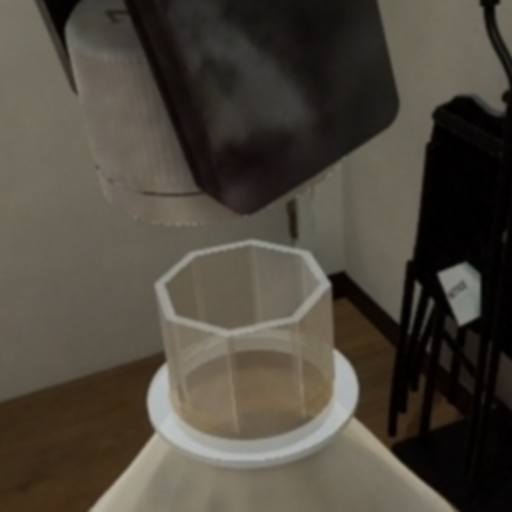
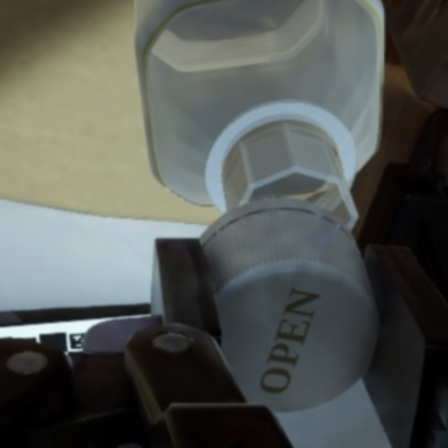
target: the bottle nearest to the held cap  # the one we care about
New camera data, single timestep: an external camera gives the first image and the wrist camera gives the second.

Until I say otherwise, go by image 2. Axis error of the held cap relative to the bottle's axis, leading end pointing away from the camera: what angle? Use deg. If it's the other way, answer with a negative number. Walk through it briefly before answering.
If it were straight, the held cap would be seen about 38° from end-on
It's seen about 31° from end-on
Its back end leans 38 - 31 = 7° closer to the camera, so its leading end points farther from the camera
Final answer: 7

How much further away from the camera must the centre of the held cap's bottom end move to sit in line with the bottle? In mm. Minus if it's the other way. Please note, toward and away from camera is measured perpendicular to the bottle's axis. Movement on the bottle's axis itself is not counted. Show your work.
Image 2: leading end at [272, 275], bottle at [294, 220]
Image 1: leading end at [223, 154], bottle at [240, 284]
Let g be the gap along the axis, d the offset away from image 2's camera, and s the offset to the right in image 2
s ≈ -6.4 mm
In image 2 it looks 8.4 mm out along the axis: 0.58 g + 0.82 d + 0.02 s = 8.4
In image 1 it looks 16.1 mm out along the axis: 0.85 g + 0.39 d + 0.37 s = 16.1
Solving: g = 25.1 mm, d = -7.4 mm
Final answer: 7.4

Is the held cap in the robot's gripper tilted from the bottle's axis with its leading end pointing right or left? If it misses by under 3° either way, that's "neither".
neither
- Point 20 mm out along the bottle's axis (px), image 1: [227, 159]
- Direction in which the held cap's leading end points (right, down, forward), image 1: [0.23, 0.78, 0.57]
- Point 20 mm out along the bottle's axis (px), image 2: [310, 281]
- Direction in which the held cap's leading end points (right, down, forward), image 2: [0.01, -0.50, 0.86]
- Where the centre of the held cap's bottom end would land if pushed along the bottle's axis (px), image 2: [255, 200]
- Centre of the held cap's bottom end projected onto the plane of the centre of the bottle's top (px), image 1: [241, 321]

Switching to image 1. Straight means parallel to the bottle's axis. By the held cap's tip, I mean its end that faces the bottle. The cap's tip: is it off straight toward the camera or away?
Away, by 4°.

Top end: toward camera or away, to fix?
away
